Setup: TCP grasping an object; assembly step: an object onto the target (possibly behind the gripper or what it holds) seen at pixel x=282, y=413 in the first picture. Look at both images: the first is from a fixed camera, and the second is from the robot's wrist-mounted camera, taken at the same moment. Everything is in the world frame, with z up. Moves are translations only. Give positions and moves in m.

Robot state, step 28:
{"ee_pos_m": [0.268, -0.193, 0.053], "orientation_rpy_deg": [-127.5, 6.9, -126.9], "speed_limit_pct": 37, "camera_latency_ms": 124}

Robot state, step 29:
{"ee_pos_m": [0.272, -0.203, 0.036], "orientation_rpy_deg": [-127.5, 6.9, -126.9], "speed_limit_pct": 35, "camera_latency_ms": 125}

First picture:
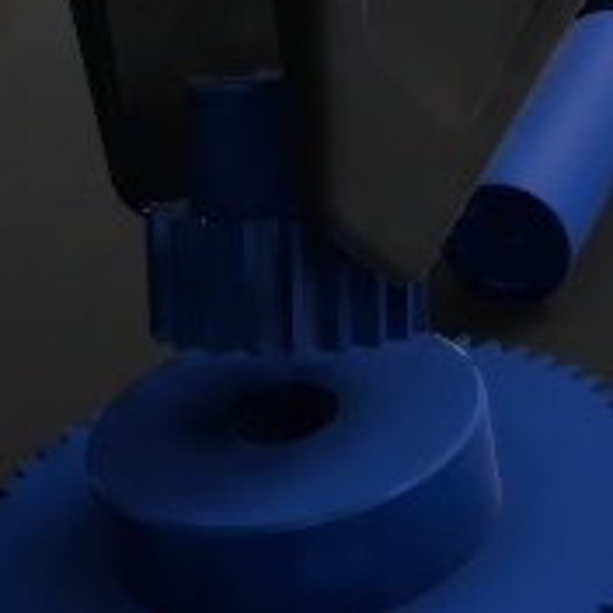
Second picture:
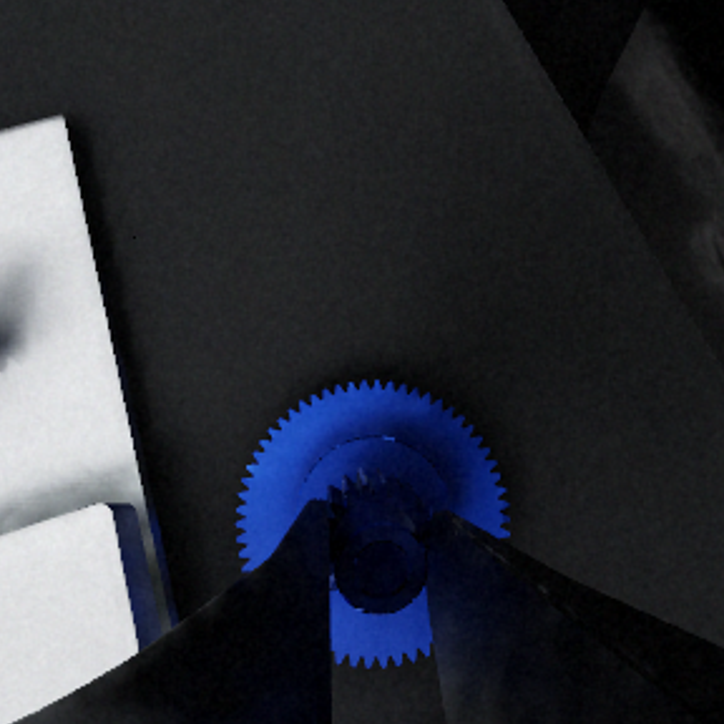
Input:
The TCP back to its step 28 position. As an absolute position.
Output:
[0.268, -0.193, 0.053]
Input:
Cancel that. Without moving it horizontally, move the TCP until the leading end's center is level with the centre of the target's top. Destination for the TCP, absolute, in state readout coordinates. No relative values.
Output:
[0.272, -0.203, 0.029]
